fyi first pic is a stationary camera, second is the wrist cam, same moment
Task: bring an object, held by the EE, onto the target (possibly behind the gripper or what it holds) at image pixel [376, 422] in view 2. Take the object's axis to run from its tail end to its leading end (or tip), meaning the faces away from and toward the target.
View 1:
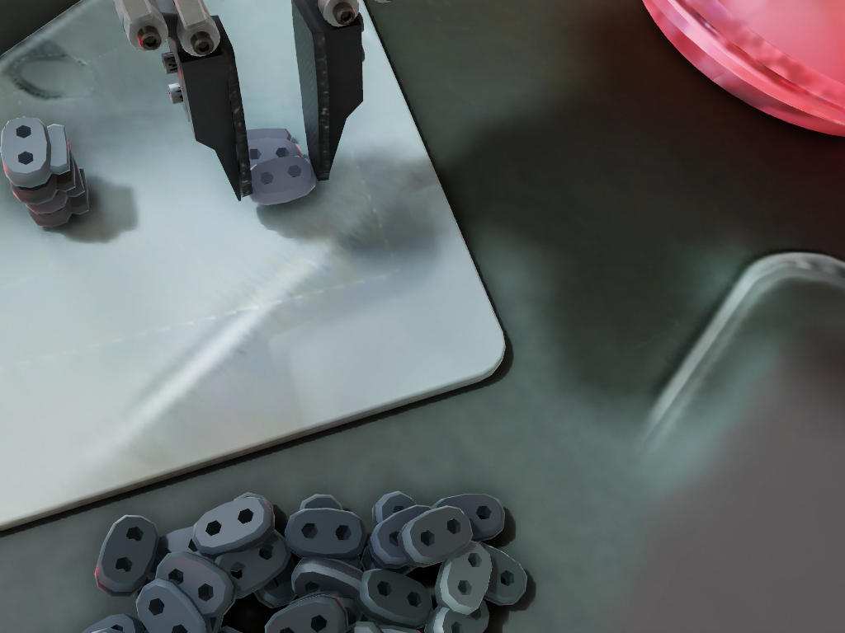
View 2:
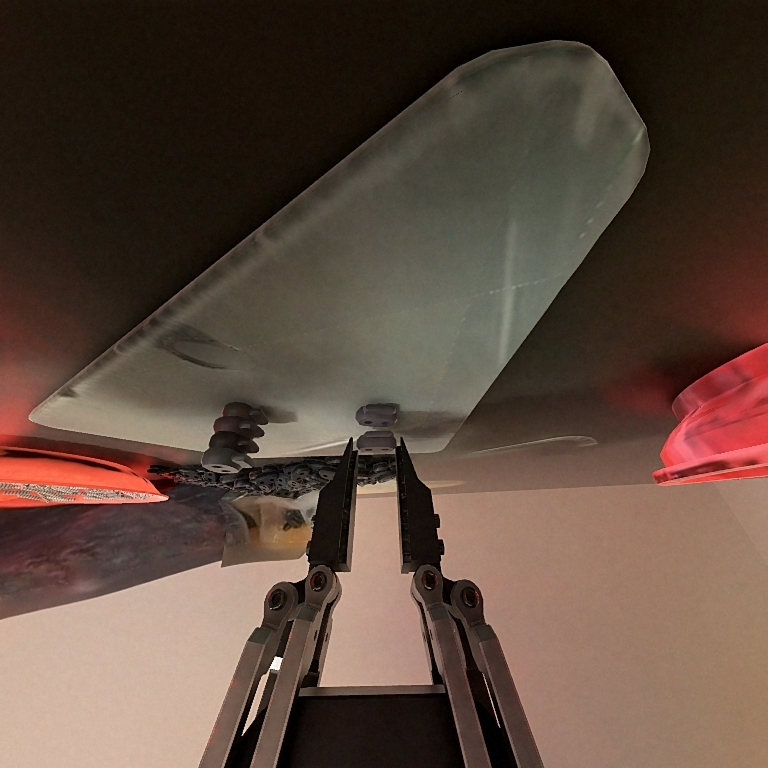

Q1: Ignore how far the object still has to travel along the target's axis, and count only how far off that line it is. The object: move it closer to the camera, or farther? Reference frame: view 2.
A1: Closer
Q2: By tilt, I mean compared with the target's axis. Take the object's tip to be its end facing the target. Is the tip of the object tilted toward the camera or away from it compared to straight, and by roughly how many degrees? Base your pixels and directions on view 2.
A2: Toward the camera, 2°
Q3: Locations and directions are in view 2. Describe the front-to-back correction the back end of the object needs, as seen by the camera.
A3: Leaning toward the camera
